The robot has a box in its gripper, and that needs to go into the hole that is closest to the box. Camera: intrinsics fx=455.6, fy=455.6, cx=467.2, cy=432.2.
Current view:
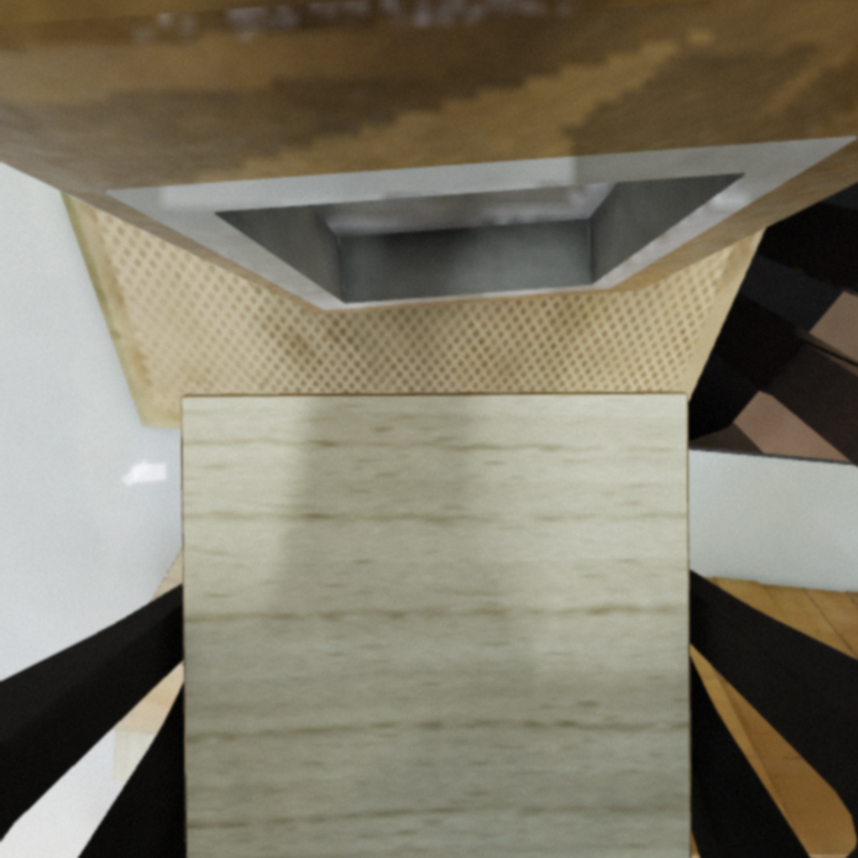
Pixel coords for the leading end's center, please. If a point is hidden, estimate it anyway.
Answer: (443, 405)
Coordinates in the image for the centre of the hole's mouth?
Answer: (472, 262)
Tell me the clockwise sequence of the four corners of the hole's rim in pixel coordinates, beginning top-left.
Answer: (211, 211), (748, 172), (591, 284), (344, 303)
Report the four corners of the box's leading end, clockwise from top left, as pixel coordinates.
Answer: (177, 393), (690, 390), (565, 411), (324, 413)
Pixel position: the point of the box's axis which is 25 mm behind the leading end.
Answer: (444, 503)
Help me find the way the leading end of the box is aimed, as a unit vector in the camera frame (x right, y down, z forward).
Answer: [-0.01, -1.00, 0.00]
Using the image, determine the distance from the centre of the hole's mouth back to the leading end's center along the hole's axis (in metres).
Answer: 0.036
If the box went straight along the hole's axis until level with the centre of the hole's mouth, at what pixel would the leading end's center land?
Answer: (431, 262)
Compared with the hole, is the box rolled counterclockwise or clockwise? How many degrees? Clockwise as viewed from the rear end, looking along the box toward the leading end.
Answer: 1° clockwise
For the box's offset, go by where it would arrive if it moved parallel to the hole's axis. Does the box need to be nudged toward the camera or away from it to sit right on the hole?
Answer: Away from it
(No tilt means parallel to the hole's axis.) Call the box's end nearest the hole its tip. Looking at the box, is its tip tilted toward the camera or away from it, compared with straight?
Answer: away
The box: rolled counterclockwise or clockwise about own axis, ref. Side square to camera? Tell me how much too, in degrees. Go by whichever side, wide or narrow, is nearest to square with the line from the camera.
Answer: 1° counterclockwise
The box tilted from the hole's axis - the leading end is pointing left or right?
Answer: Right
